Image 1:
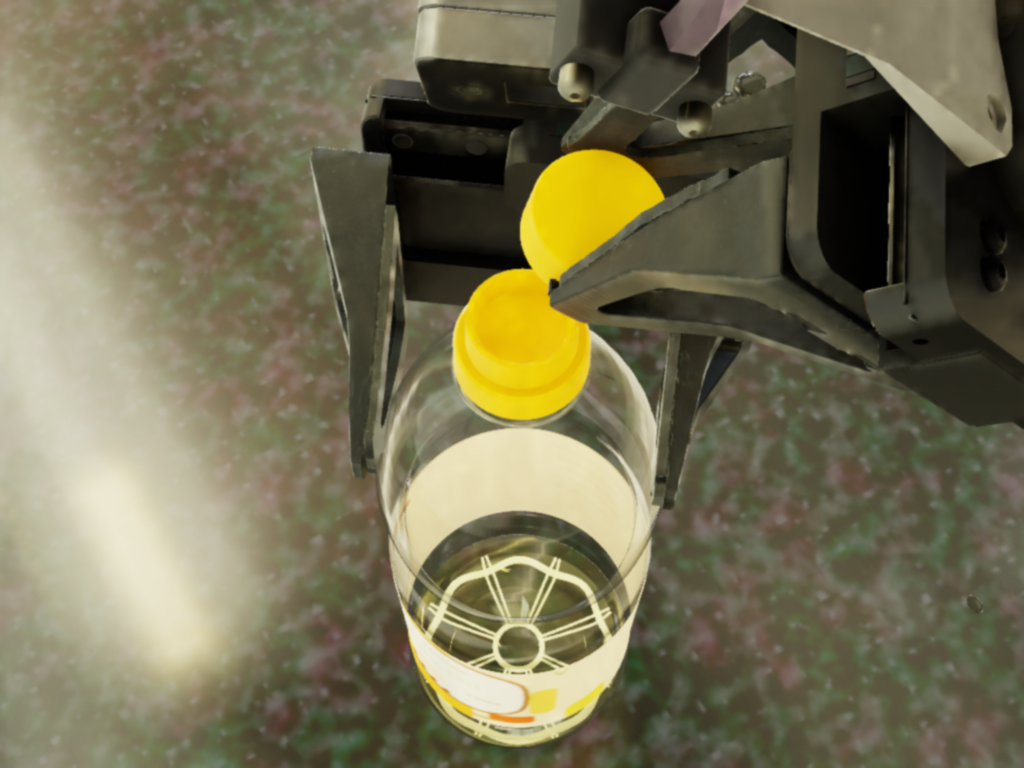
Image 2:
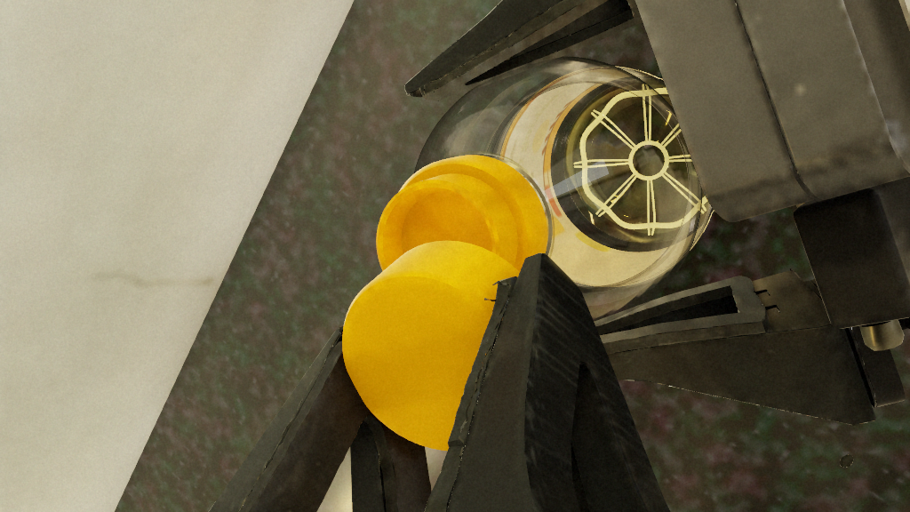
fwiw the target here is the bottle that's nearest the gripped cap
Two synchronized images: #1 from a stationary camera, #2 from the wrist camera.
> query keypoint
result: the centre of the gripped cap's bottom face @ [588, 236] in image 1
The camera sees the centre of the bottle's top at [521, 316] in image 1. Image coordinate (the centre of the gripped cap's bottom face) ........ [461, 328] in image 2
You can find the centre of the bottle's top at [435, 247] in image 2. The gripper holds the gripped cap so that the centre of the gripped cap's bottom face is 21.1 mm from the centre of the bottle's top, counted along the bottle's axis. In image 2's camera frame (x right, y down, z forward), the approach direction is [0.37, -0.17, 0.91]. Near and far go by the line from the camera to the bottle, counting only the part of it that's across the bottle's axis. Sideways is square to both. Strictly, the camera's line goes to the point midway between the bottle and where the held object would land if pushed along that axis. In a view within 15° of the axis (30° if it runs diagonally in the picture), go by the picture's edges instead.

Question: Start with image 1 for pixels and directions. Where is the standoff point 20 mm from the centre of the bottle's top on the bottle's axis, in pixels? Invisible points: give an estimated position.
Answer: [521, 271]
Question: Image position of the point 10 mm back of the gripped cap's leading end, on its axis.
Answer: [598, 216]
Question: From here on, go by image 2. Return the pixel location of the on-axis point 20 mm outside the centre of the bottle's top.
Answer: [385, 266]
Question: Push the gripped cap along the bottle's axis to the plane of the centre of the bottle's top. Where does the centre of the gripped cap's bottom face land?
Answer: [504, 298]
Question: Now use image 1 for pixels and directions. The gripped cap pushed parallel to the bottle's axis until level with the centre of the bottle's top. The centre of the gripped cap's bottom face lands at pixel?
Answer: [584, 285]
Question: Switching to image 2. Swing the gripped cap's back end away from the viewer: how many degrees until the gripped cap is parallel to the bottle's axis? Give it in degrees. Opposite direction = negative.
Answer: -7
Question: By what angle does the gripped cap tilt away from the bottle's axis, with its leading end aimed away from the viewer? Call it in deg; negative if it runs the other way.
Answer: -7
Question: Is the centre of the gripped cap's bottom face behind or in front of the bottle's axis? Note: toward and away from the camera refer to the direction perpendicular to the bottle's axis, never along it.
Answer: in front
